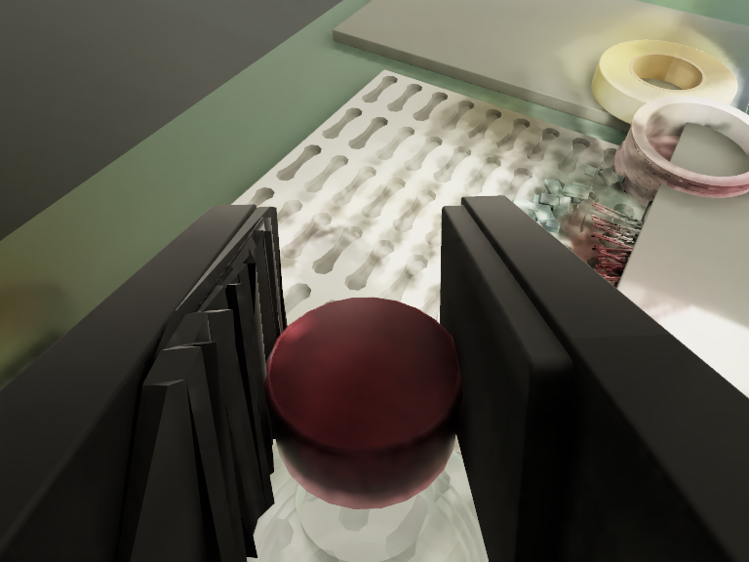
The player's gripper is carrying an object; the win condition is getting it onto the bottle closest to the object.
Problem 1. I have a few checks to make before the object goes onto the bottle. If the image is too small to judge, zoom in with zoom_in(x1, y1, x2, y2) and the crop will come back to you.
zoom_in(200, 242, 520, 562)
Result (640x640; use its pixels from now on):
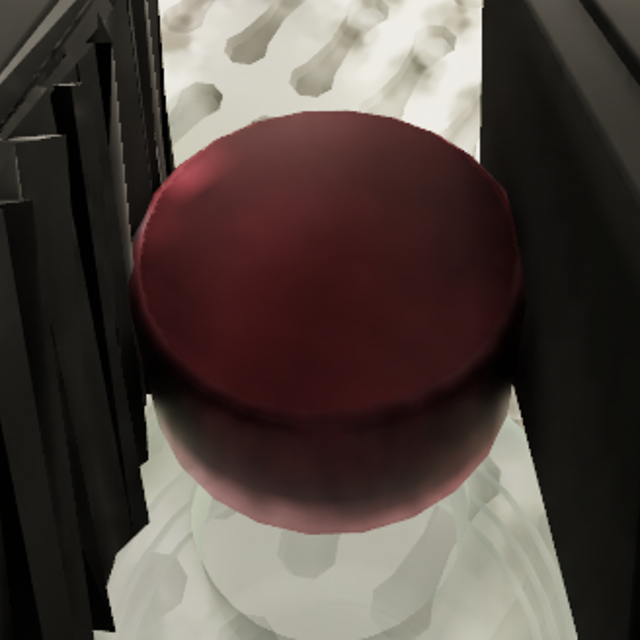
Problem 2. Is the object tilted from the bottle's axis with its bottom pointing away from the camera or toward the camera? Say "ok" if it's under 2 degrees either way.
toward
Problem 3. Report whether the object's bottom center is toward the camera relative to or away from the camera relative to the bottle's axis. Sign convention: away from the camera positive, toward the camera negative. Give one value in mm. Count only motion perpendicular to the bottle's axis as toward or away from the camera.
4
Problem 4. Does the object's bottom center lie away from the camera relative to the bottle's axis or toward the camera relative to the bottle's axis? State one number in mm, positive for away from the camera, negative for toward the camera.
4
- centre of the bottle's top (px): (329, 489)
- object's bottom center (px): (332, 365)
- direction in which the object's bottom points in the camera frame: [0.01, 0.73, 0.69]
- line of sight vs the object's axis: 32 degrees
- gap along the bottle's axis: 14 mm
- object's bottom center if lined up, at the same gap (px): (326, 419)
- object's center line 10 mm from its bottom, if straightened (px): (330, 298)
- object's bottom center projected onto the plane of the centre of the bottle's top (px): (334, 440)
